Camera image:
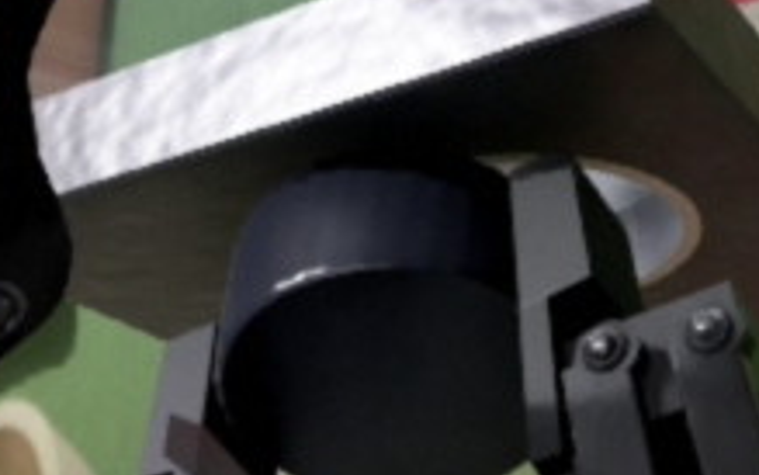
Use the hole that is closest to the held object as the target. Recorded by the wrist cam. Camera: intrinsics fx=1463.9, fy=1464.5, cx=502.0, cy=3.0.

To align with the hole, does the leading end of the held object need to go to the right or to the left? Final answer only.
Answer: Right
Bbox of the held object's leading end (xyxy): [233, 146, 570, 387]
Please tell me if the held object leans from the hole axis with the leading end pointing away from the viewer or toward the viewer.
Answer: Away
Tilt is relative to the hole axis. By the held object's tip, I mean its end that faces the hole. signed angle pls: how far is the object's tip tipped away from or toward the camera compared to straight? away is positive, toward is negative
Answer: +22°
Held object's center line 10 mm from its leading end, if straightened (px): (402, 355)
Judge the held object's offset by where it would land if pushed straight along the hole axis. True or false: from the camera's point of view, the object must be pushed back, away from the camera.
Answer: True
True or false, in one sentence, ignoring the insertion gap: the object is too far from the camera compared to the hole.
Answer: False, it is not too far from the camera.
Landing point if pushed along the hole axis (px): (402, 211)
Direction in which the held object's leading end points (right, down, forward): [-0.02, -0.57, 0.82]
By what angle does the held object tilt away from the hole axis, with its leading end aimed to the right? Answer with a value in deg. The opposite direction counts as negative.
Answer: 1
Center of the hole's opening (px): (506, 243)
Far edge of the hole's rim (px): (502, 308)
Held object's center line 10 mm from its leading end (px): (399, 338)
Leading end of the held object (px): (402, 274)
